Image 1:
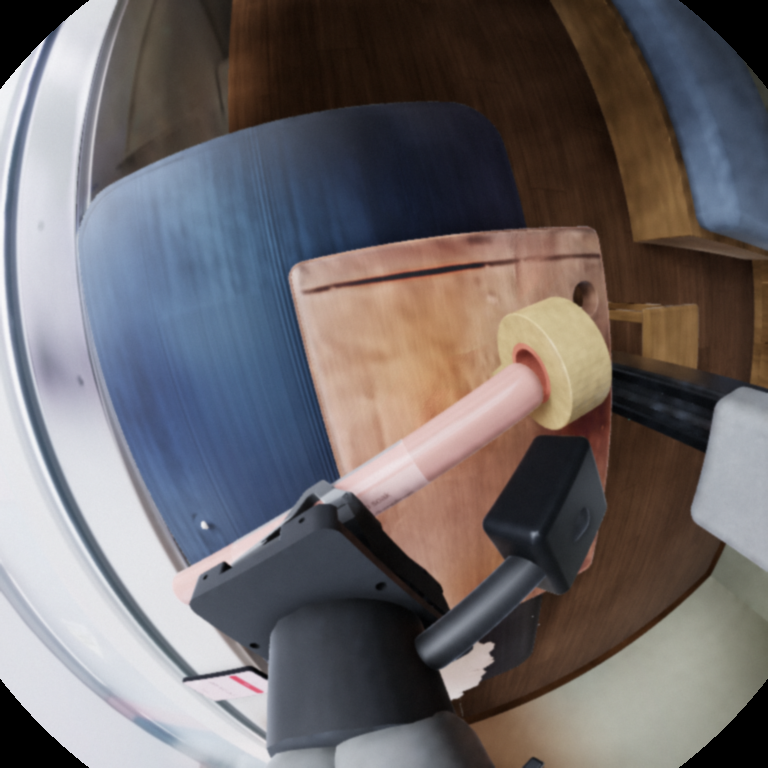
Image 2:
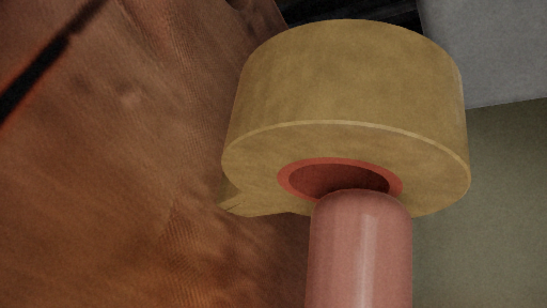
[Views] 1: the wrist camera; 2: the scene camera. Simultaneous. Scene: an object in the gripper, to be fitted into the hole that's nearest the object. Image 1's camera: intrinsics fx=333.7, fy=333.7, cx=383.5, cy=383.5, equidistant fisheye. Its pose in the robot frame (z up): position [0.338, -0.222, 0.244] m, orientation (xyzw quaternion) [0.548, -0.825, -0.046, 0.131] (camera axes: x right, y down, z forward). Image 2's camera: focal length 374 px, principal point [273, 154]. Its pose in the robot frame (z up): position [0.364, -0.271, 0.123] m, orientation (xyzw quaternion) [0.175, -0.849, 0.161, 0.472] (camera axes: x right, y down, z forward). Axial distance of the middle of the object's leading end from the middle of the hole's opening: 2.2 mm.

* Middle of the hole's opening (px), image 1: [530, 373]
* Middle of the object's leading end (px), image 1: [534, 377]
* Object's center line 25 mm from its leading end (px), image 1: [500, 402]
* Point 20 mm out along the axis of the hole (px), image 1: [503, 386]
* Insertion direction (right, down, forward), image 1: [0.92, -0.40, 0.07]
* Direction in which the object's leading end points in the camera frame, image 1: [0.82, -0.56, -0.06]
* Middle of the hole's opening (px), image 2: [337, 185]
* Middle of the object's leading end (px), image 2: [361, 190]
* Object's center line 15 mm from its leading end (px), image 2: [359, 241]
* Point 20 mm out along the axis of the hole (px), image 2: [333, 249]
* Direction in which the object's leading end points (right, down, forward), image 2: [0.09, -0.97, 0.23]
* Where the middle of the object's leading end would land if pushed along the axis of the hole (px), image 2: [361, 183]
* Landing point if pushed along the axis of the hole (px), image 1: [537, 376]
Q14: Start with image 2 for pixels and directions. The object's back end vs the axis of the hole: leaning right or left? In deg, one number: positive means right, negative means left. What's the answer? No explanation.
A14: +1
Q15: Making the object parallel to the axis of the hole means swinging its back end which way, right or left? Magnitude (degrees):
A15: 1 degree left
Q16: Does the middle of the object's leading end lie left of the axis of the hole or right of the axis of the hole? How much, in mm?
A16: 7 mm right
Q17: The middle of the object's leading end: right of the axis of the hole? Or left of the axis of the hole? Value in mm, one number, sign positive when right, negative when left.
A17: +7
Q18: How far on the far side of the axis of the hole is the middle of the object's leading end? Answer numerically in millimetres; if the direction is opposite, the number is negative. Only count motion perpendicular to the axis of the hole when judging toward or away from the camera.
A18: -3
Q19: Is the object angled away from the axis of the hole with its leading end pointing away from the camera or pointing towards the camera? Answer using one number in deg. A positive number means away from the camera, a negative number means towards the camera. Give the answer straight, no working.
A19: -13
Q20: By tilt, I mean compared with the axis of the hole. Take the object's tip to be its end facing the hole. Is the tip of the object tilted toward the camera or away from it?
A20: toward
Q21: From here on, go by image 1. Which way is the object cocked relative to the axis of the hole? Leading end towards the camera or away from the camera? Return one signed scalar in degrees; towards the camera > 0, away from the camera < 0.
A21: +9
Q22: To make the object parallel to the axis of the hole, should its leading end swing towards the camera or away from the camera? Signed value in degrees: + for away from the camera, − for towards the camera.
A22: +9
